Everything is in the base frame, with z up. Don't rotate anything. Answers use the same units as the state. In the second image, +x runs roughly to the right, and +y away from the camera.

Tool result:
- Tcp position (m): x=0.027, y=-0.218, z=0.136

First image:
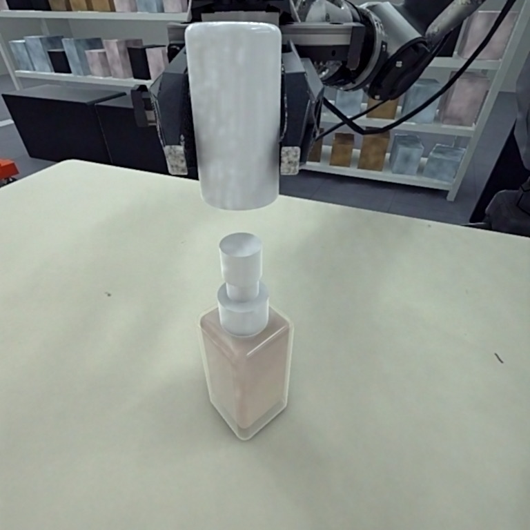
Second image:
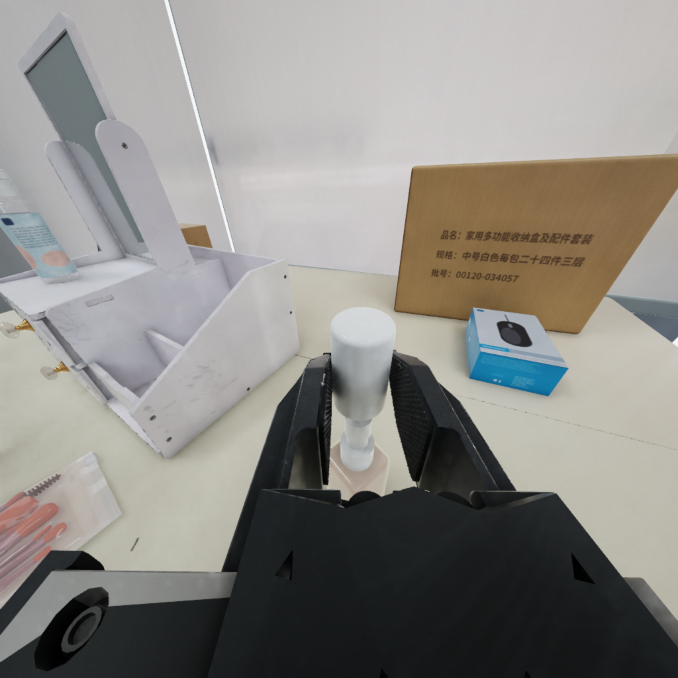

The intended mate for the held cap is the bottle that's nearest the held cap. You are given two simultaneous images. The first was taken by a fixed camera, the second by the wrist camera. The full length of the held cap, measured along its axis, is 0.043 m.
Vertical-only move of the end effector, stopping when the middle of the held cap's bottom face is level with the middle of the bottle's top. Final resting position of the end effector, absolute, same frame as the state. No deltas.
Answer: x=0.027, y=-0.218, z=0.120

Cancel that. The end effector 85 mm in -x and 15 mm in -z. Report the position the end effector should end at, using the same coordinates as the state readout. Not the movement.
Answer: x=-0.058, y=-0.218, z=0.121
